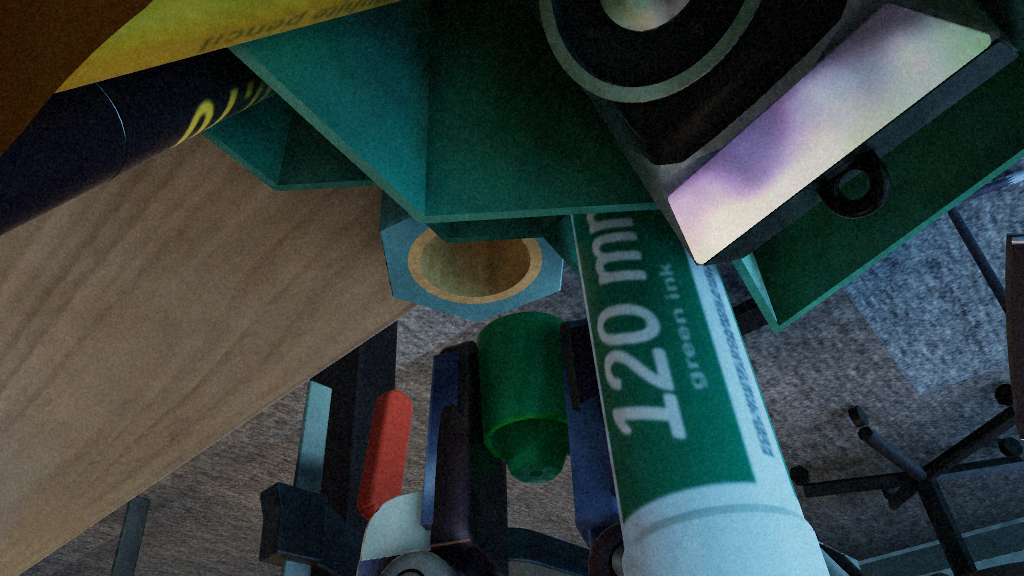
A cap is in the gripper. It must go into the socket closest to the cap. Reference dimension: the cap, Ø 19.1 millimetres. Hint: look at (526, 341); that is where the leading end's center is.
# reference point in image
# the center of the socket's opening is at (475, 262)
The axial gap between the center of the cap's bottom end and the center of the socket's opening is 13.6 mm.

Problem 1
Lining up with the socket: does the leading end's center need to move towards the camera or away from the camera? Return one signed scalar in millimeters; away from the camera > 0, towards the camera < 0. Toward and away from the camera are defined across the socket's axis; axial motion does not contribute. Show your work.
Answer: Leading end at (526, 341), socket at (475, 262)
Gap along the axis ≈ 13.6 mm
Pushed straight in, it lands at (521, 286)
Its miss has a component of 25.6 px away from the camera
Scale that way ≈ 3.24 px/mm
Offset = 25.6 / 3.24 = 7.9 mm
Answer: -7.9
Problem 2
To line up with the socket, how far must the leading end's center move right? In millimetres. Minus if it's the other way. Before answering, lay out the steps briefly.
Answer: Leading end at (526, 341), socket at (475, 262)
Gap along the axis ≈ 13.6 mm
Pushed straight in, it lands at (521, 286)
Its miss has a component of 45.2 px right
Scale that way ≈ 5.07 px/mm
Offset = 45.2 / 5.07 = 8.9 mm
Answer: -8.9
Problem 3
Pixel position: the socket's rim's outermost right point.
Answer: (530, 260)
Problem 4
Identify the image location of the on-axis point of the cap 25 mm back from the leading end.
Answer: (535, 463)
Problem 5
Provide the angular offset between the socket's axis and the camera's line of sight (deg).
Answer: 49 degrees
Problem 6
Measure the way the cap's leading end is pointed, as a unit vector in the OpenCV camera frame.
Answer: [-0.05, -0.77, 0.64]
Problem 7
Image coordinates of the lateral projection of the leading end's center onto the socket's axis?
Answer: (477, 319)
